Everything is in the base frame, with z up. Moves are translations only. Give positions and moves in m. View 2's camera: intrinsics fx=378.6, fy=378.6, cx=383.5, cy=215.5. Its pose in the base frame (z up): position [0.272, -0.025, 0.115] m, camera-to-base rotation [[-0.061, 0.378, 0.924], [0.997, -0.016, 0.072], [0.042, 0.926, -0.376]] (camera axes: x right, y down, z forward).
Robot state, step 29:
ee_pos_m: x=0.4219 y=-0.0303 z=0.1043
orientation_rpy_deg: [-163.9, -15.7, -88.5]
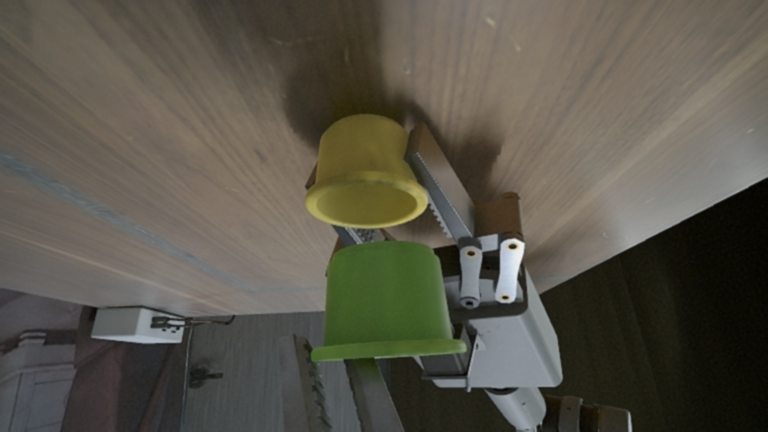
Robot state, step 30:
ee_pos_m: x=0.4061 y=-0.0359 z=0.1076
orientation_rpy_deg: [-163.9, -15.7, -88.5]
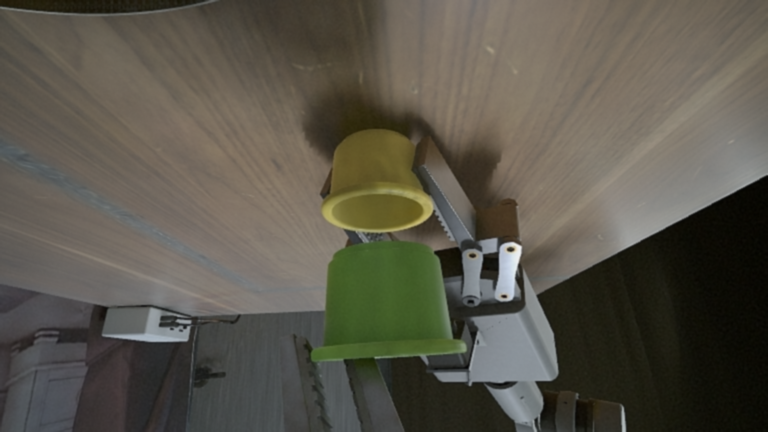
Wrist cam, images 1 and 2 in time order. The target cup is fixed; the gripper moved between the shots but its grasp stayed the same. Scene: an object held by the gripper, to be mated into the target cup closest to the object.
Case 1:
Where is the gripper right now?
x=0.4061 y=-0.0359 z=0.1076

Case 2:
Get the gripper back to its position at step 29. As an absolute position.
x=0.4219 y=-0.0303 z=0.1043

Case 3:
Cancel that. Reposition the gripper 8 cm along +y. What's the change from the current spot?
x=0.0000 y=0.0800 z=0.0000
